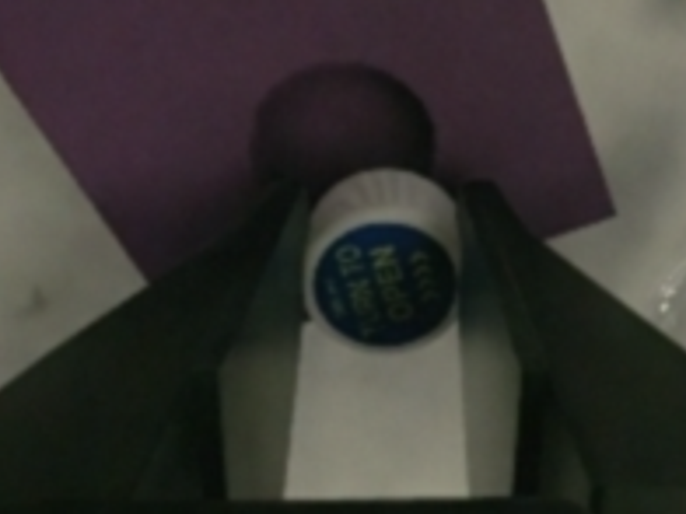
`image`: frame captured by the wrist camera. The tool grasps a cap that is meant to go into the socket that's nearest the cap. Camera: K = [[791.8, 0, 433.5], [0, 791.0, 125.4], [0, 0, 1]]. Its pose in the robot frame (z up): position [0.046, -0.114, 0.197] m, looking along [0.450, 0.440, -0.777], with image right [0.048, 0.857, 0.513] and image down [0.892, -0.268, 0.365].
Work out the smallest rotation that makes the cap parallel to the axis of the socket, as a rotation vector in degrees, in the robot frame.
[0, 5, 3]

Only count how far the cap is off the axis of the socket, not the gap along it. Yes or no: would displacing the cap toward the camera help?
Yes

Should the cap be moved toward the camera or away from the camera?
toward the camera

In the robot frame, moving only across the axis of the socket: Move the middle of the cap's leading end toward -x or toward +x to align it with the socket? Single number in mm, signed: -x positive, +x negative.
18.4

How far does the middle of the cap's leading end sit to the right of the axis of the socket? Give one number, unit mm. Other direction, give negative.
9.2

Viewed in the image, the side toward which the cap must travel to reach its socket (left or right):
Left

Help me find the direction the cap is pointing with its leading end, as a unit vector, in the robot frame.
[0.10, 0.47, -0.88]

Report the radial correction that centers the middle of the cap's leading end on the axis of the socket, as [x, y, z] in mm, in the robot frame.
[-18.4, -5.9, -3.2]

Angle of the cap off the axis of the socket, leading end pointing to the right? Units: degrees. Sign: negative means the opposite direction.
1

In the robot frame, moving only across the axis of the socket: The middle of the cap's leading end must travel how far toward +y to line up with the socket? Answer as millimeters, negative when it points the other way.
-5.9
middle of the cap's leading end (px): (386, 241)
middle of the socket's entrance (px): (342, 148)
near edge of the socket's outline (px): (346, 62)
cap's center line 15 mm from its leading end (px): (385, 283)
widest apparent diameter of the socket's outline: 188 px
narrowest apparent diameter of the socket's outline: 163 px
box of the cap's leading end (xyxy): [306, 168, 465, 308]
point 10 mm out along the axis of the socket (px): (339, 175)
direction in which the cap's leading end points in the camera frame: [-0.05, -0.35, 0.93]
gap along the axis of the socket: 4.1 mm
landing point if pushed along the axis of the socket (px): (386, 229)
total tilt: 6°
